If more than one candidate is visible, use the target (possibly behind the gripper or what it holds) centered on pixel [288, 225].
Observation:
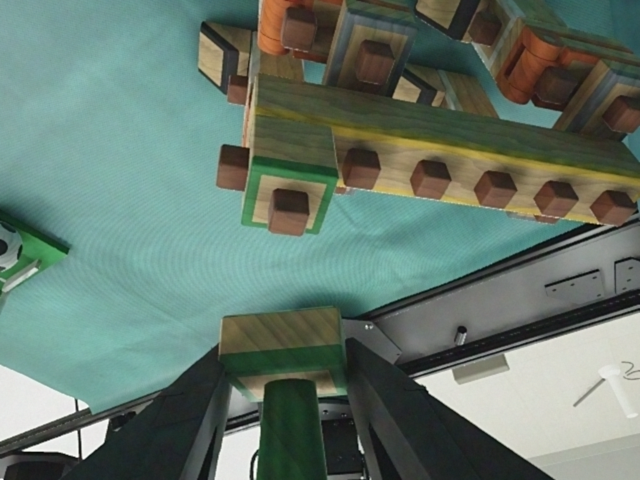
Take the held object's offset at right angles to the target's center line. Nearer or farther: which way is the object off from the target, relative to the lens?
Nearer
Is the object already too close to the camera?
Yes
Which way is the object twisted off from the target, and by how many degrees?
Counterclockwise, 21.4°
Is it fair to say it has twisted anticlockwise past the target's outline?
Yes
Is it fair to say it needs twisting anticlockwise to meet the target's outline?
No
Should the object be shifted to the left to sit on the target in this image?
No
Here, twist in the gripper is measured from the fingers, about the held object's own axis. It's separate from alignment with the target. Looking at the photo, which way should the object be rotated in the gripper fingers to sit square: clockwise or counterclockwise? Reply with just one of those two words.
clockwise
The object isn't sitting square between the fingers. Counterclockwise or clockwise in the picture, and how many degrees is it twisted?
Counterclockwise, 12.8°
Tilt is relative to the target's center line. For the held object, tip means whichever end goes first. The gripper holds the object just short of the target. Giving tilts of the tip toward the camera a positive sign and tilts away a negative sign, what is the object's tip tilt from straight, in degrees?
+10.7°
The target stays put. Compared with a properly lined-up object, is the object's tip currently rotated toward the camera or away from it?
The tip is rotated 10.7° toward the camera.
